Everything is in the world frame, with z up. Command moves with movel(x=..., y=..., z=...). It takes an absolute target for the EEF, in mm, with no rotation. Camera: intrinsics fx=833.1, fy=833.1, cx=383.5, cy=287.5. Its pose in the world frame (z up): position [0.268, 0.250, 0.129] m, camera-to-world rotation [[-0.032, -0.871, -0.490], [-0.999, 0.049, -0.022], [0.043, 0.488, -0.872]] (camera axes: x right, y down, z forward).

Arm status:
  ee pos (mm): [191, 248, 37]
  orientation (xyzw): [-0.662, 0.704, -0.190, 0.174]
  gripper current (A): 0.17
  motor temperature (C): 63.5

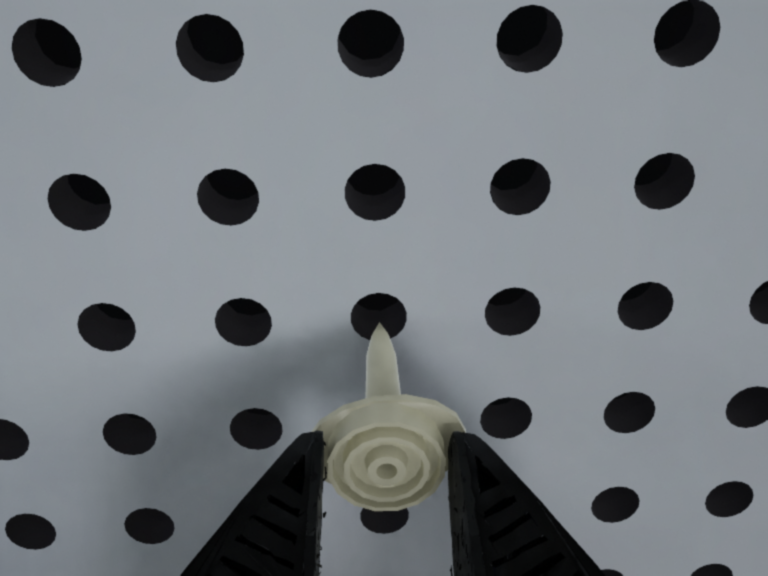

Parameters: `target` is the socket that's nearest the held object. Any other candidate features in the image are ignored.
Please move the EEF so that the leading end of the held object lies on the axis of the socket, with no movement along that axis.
movel(x=191, y=248, z=37)
